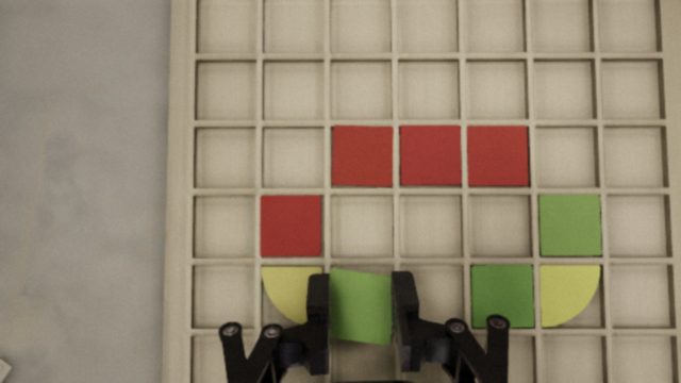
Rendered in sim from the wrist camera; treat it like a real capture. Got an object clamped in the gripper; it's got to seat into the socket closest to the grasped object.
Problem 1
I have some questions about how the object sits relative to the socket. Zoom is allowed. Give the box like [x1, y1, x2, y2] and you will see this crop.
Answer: [290, 260, 410, 380]
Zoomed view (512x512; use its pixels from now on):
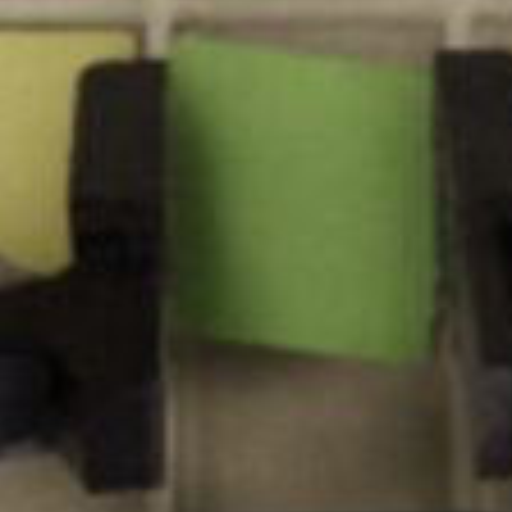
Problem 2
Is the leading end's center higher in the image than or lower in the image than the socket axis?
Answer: lower
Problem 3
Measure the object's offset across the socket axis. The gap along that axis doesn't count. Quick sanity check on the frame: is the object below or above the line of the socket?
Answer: Below
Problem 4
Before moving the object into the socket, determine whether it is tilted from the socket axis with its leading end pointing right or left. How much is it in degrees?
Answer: 0 degrees
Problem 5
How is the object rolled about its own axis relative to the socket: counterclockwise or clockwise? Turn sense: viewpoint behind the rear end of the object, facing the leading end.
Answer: clockwise
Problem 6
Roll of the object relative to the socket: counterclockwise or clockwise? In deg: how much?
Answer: 8 degrees clockwise
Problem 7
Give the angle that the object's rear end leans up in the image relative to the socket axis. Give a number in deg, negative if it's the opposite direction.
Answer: -1
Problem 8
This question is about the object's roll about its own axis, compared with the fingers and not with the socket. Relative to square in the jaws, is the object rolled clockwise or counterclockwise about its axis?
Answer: clockwise
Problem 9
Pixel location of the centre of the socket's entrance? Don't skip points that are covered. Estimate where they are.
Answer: (310, 158)
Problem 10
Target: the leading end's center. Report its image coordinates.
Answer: (297, 194)
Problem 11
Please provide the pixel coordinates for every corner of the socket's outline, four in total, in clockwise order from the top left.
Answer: (172, 21), (446, 20), (448, 296), (173, 296)
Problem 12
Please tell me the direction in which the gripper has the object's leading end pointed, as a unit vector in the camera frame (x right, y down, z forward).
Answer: [0.01, 0.04, 1.00]
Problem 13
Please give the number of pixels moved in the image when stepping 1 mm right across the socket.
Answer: 10.3
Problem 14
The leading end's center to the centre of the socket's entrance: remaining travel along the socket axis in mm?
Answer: Can't tell exactly from nearly end-on: probably 7 to 28 mm. A look from the side would help.
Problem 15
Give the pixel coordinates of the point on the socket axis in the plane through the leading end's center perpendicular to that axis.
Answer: (317, 185)
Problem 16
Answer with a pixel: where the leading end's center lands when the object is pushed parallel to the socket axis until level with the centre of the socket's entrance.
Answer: (292, 166)
